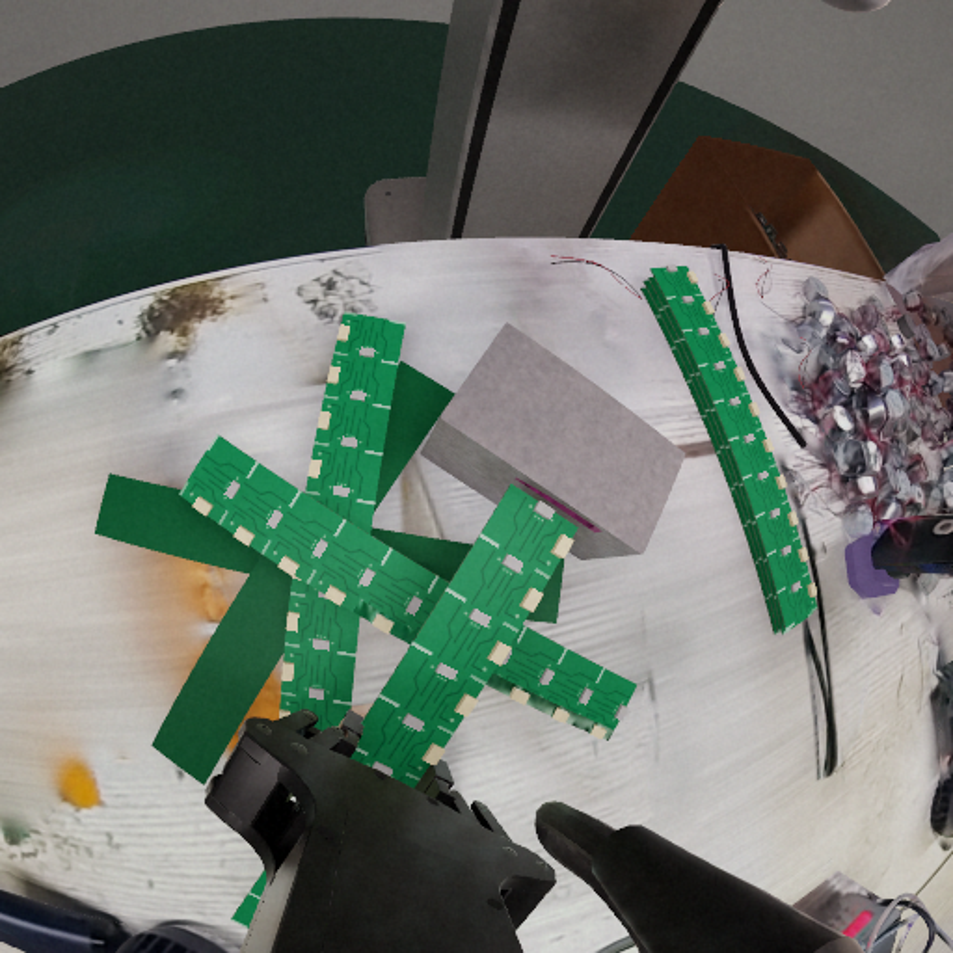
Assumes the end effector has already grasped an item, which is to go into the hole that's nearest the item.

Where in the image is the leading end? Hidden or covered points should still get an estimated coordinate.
(546, 505)

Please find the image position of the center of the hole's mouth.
(558, 504)

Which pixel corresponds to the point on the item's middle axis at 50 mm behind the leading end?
(475, 624)

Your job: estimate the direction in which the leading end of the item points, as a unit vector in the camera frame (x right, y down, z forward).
[0.52, -0.82, 0.23]

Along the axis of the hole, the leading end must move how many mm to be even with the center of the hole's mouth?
2.8 mm

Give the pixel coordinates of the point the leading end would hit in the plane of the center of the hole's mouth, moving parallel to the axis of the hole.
(549, 499)

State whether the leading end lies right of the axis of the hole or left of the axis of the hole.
left

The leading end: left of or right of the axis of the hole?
left

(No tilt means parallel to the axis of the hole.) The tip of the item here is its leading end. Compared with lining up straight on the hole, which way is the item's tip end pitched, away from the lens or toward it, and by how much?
Toward the lens, 4°

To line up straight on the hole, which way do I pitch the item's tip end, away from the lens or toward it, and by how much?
Away from the lens, 4°

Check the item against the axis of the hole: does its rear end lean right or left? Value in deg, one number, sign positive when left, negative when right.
1

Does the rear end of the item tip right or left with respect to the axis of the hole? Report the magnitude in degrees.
left, 1°
